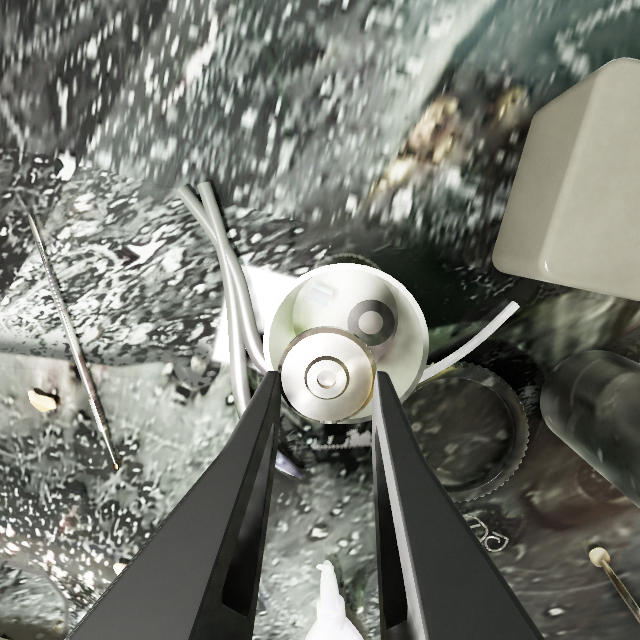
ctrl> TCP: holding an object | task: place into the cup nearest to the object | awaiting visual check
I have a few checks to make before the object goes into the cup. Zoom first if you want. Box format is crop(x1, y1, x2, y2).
crop(150, 200, 460, 510)
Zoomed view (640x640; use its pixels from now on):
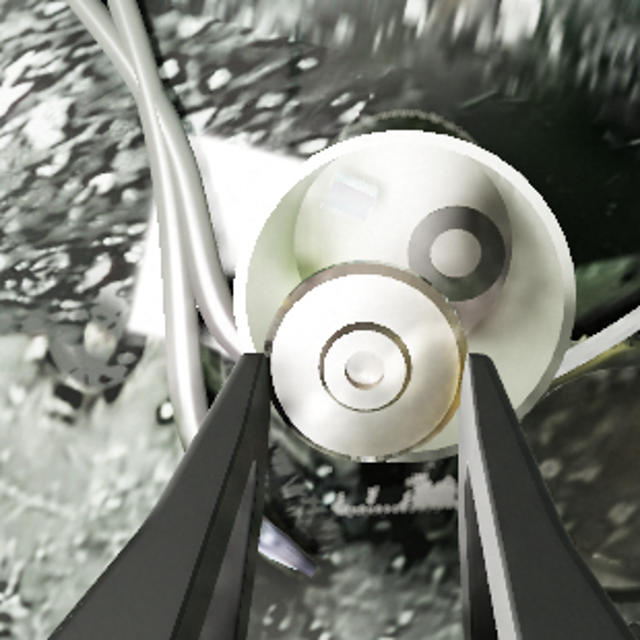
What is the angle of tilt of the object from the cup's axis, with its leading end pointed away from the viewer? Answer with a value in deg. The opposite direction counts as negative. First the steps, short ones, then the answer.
If it were straight, the object would be seen about 18° from end-on
It's seen about 16° from end-on
Its tail end leans 18 - 16 = 2° toward the viewer, so its leading end points away from the viewer
Final answer: 2
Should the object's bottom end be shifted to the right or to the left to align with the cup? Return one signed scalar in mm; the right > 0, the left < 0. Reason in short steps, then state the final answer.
Leading end at (366, 356), cup at (402, 302)
Gap along the axis ≈ 18.9 mm
Pushed straight in, it lands at (370, 323)
Its miss has a component of 30.9 px to the left
Scale that way ≈ 5.68 px/mm
Offset = 30.9 / 5.68 = 5.4 mm
Final answer: 5.4
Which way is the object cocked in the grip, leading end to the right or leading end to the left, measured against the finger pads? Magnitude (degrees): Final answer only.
0°
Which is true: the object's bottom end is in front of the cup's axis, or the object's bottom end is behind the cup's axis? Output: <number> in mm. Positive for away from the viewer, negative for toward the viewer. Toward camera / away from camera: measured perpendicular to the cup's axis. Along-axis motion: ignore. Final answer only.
4.1
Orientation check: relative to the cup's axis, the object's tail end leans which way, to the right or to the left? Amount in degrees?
0°
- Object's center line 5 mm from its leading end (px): (365, 366)
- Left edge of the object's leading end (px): (266, 349)
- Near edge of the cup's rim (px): (414, 142)
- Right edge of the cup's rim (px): (564, 314)
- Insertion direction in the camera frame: [0.06, -0.19, 0.98]
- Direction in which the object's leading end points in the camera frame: [0.05, -0.16, 0.99]
